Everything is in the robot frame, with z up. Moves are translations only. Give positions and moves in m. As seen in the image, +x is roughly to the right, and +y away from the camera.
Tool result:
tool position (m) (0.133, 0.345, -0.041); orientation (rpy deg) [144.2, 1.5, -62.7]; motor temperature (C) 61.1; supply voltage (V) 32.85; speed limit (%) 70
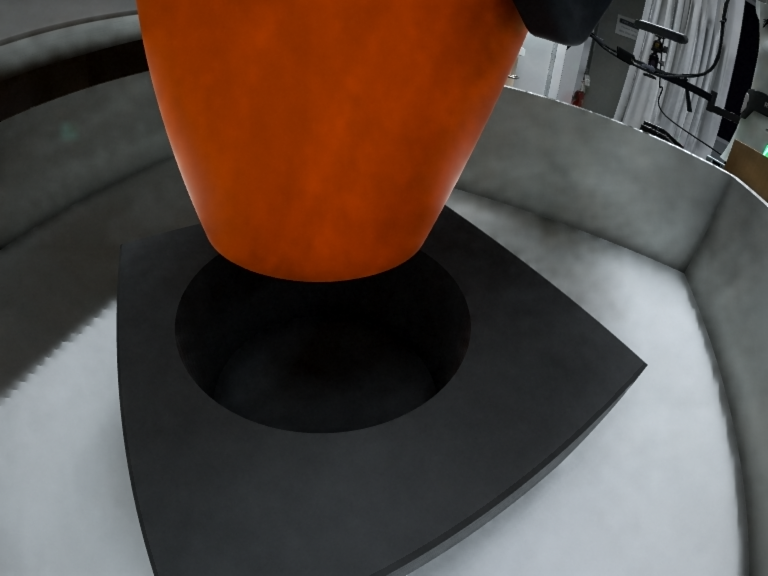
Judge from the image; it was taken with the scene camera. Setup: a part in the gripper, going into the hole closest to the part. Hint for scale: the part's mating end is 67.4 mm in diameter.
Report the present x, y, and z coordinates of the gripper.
(0.133, 0.345, -0.041)

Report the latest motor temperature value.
61.1 C

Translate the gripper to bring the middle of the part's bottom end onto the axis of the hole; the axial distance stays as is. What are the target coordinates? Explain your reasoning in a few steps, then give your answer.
Now at (0.133, 0.345, -0.041)
Move by (0.001, -0.007, 0.000)
x: 0.133 + 0.001 = 0.134
y: 0.345 - 0.007 = 0.338
z: -0.041 + 0.000 = -0.041
=> (0.134, 0.338, -0.041)

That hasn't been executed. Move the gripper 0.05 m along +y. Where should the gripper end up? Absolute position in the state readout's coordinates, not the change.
(0.133, 0.395, -0.041)
